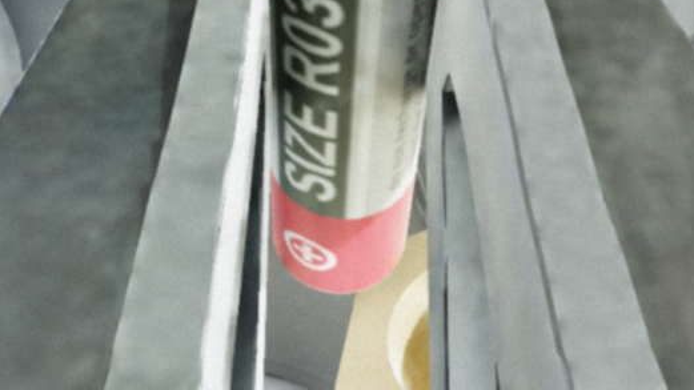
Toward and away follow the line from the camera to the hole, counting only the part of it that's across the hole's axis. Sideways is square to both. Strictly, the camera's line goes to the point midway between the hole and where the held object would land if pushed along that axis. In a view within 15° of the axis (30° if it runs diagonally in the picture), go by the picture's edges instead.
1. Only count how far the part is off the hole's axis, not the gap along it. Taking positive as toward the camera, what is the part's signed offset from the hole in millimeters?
-8.2 mm
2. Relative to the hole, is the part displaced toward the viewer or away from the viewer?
Away from the viewer
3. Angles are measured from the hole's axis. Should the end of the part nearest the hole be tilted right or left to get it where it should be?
right
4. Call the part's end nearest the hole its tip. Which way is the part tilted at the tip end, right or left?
Left
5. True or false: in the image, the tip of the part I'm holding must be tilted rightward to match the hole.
True
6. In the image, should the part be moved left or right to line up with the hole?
Right
